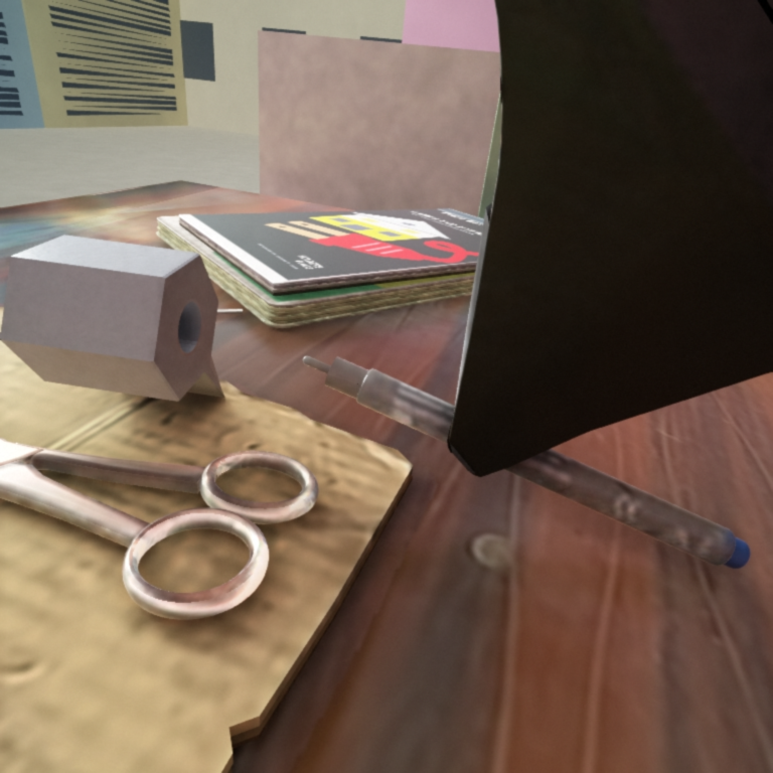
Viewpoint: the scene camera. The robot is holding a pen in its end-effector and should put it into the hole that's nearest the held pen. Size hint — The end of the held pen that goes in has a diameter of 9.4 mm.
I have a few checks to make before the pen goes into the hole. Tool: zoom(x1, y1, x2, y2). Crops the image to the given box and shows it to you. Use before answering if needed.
zoom(110, 160, 420, 470)
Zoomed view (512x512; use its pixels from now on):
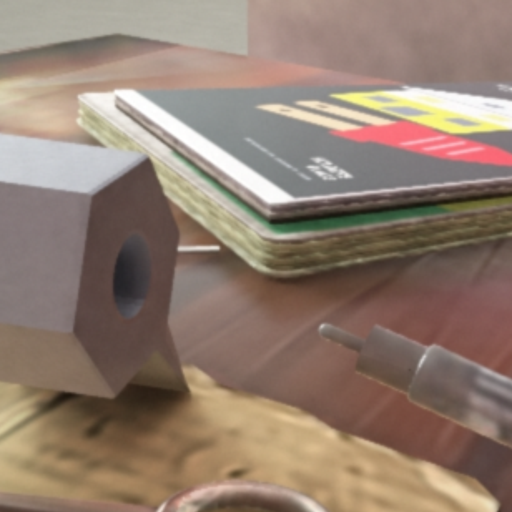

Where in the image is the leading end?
(319, 328)

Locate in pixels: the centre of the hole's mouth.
(132, 276)

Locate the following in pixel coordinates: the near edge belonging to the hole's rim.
(113, 273)

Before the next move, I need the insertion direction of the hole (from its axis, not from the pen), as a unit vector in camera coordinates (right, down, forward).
[-0.99, -0.14, 0.05]

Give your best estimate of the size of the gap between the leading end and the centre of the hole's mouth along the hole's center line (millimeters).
30

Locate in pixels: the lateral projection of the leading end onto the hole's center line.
(325, 303)

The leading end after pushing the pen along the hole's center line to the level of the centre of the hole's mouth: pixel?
(125, 300)

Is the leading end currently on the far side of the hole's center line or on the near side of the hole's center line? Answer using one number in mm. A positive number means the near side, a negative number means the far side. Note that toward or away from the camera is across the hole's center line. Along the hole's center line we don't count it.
2

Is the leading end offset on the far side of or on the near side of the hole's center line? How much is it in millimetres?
2 mm to the near side

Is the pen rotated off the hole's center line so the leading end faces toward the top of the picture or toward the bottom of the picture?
up
